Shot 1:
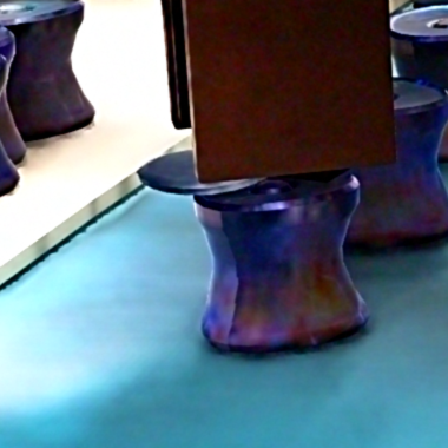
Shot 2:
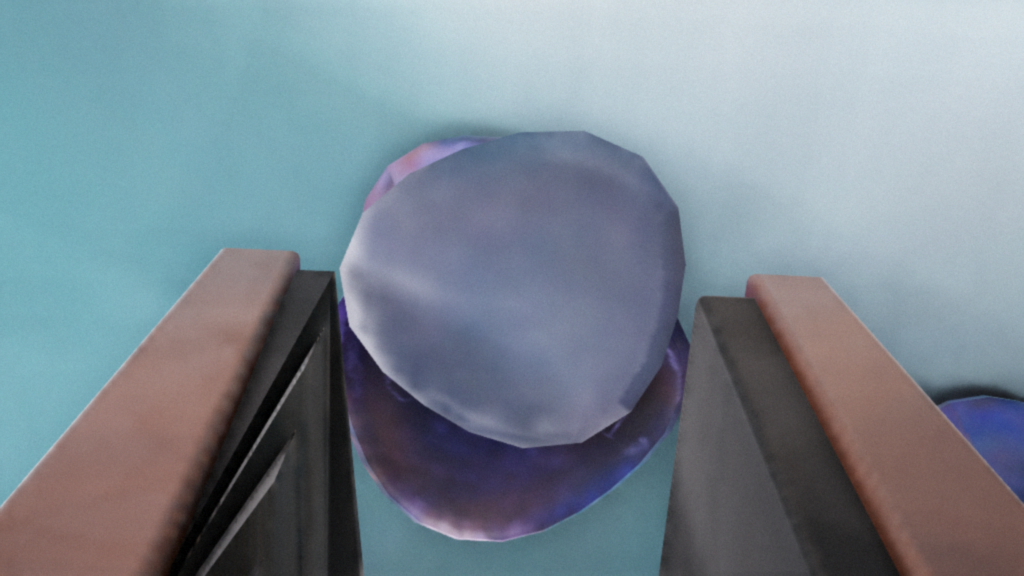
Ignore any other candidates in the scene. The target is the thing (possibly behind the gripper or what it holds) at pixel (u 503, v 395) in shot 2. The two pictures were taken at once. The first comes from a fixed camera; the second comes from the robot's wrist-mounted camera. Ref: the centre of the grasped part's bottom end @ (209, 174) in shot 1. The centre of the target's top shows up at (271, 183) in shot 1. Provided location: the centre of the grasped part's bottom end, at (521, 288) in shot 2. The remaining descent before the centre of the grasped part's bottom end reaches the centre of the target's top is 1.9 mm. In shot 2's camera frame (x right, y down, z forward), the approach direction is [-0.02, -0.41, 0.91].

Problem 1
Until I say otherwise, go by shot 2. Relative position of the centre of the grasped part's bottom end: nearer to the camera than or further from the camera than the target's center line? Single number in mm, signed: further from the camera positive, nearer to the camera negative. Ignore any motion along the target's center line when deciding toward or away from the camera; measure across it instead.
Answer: -8
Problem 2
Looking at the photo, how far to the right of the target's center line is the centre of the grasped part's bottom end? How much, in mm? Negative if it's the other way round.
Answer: 1
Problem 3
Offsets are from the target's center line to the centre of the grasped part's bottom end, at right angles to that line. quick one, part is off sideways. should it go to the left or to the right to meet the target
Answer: to the left
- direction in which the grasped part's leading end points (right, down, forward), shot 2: [-0.02, -0.38, 0.93]
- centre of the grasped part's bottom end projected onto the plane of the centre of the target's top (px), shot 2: (520, 275)
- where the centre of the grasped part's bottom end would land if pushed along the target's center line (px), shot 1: (210, 188)
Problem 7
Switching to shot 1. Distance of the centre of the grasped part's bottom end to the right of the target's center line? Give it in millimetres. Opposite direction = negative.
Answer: -8
